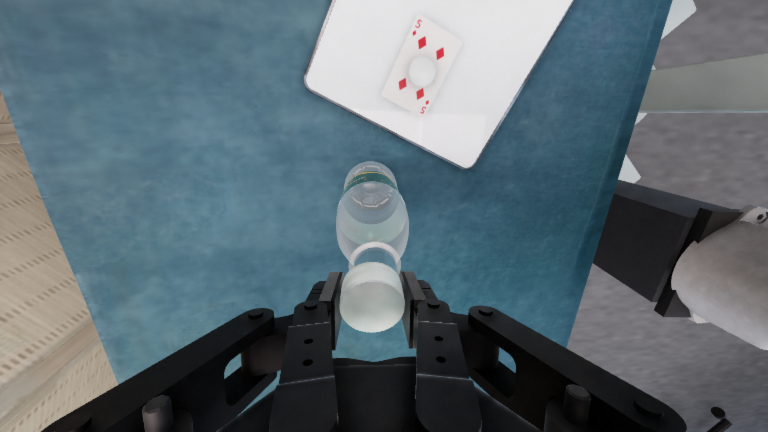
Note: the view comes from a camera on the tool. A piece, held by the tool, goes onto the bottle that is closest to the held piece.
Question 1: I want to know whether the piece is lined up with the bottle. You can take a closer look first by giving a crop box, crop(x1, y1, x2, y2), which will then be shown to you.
crop(300, 230, 400, 330)
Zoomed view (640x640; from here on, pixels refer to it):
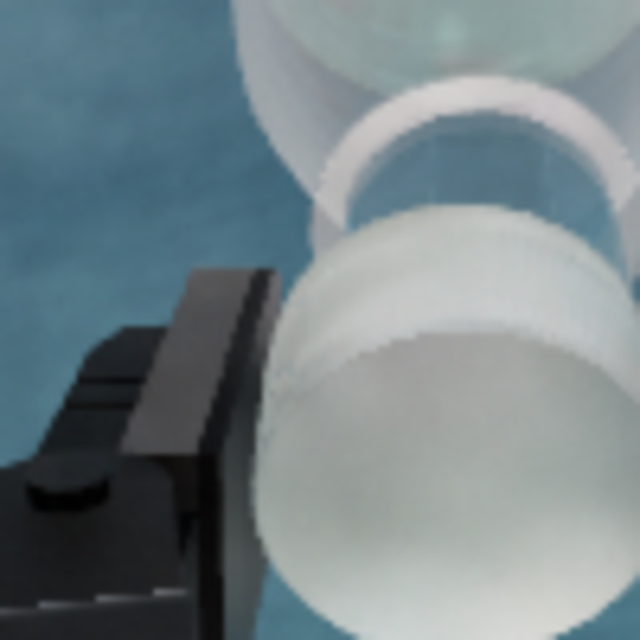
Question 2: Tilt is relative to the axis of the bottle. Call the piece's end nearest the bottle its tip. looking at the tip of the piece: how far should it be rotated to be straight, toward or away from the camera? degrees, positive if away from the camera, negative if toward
+4°
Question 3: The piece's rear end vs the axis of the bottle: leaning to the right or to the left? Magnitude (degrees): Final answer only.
0°
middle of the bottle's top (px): (484, 332)
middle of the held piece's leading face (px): (459, 361)
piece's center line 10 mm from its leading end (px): (461, 443)
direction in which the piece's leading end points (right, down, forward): [-0.06, -0.40, 0.91]
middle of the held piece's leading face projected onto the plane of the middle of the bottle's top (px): (458, 331)
